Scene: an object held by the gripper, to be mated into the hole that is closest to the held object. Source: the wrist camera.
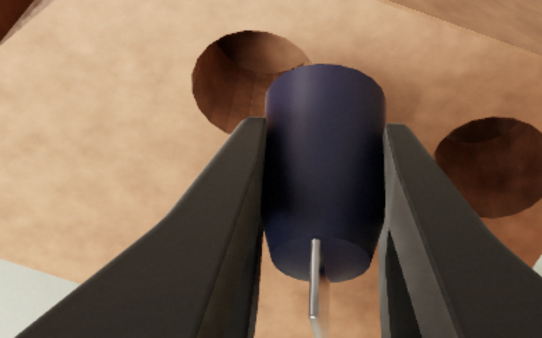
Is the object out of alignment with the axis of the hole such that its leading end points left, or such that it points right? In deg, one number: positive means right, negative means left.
-2
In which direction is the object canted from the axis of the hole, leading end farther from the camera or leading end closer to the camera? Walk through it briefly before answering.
If it were straight, the object would be seen about 32° from end-on
It's seen about 53° from end-on
Its tail end leans 53 - 32 = 21° farther from the camera, so its leading end points closer to the camera
=> closer
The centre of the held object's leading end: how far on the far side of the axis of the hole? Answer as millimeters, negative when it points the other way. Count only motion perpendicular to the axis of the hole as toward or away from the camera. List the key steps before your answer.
Leading end at (325, 102), hole at (254, 87)
Gap along the axis ≈ 3.8 mm
Pushed straight in, it lands at (325, 89)
Its miss has a component of 5.7 px closer to the camera
Scale that way ≈ 5.44 px/mm
Offset = 5.7 / 5.44 = 1.0 mm
=> -1.0
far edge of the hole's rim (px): (250, 140)
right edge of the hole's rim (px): (319, 94)
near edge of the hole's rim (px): (259, 30)
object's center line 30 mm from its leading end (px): (320, 291)
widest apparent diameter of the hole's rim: 129 px
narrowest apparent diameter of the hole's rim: 109 px
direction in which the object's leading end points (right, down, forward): [0.06, -0.72, 0.70]
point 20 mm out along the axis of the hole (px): (240, 164)
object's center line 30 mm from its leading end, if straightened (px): (320, 238)
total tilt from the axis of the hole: 20°
